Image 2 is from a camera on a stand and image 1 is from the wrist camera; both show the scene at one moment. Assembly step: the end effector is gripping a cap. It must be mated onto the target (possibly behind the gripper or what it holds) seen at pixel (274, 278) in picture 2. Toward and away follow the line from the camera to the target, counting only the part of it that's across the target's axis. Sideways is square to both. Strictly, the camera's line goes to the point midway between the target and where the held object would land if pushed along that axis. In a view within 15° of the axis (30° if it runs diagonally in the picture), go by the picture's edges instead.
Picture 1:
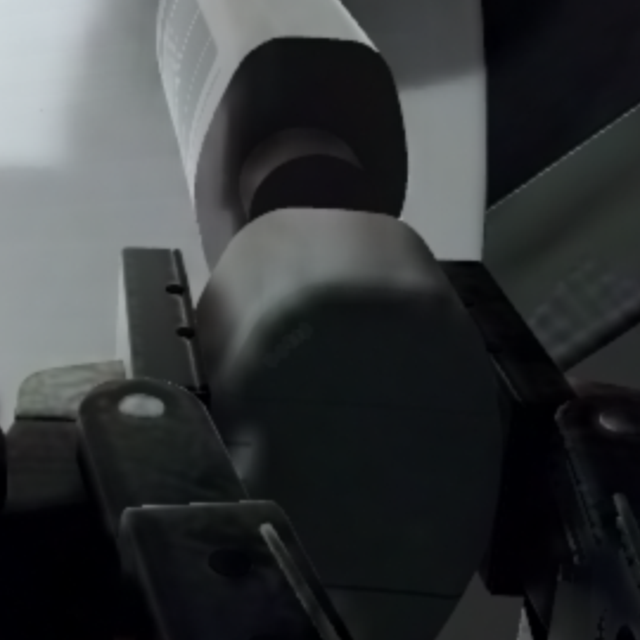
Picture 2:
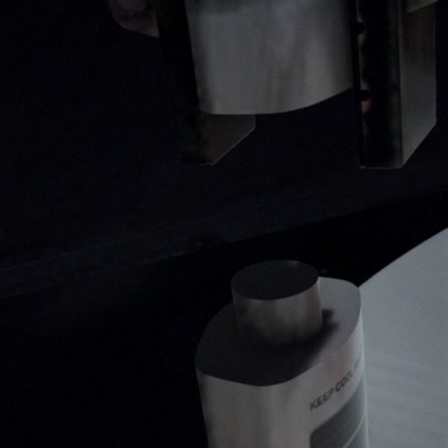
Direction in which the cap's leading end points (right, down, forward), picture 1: [0.04, -0.31, 0.95]
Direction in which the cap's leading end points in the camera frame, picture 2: [0.24, 0.86, 0.46]
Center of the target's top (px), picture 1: (314, 214)
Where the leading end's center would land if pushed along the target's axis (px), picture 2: (315, 270)
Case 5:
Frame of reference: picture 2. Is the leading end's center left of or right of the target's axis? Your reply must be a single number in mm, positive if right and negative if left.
8.5
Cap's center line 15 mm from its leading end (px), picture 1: (335, 467)
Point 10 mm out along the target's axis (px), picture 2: (269, 236)
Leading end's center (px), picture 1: (310, 394)
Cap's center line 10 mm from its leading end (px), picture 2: (294, 17)
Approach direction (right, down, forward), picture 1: [0.04, -0.32, 0.95]
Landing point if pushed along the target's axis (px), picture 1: (261, 245)
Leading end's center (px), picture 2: (299, 72)
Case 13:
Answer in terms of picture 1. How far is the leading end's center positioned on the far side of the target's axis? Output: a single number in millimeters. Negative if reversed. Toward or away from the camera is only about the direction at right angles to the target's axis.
1.7
